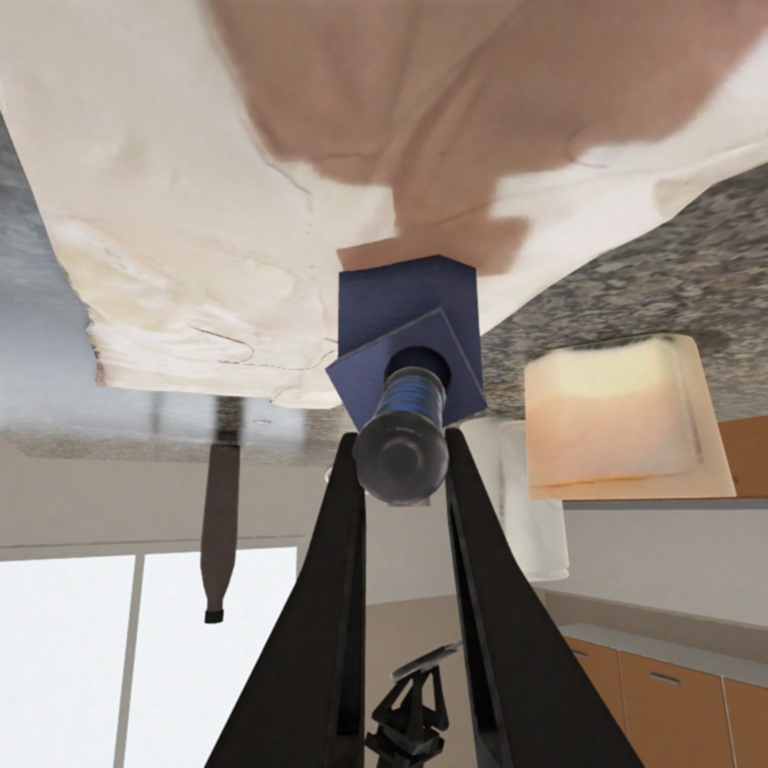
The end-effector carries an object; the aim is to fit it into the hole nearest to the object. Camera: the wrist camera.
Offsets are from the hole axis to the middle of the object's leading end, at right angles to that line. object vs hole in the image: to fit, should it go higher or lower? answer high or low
high
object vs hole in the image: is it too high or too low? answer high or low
low
